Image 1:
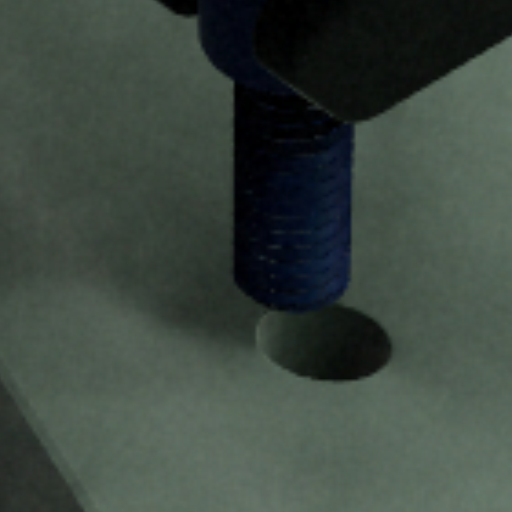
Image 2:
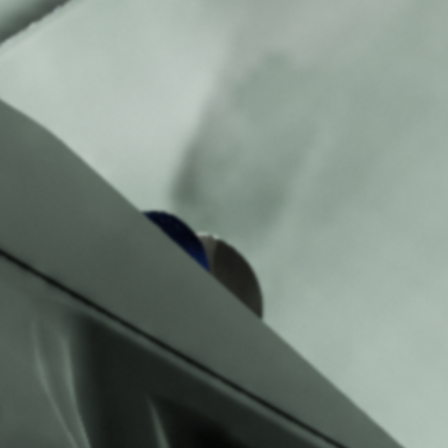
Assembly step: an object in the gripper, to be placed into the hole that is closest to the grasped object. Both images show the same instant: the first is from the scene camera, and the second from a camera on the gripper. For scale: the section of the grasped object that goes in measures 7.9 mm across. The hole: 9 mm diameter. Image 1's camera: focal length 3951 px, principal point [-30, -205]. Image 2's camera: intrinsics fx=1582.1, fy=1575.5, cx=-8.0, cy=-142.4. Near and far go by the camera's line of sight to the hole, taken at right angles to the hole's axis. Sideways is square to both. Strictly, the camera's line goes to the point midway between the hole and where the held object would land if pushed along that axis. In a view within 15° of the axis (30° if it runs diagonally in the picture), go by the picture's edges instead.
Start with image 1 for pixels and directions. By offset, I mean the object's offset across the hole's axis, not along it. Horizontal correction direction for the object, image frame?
right
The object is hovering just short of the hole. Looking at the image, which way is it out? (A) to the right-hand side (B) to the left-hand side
B
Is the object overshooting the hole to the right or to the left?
left
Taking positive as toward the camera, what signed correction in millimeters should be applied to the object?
-1 mm
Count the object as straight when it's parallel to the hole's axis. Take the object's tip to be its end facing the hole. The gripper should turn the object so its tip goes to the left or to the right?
So the tip goes to the left.
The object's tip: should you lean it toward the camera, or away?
toward
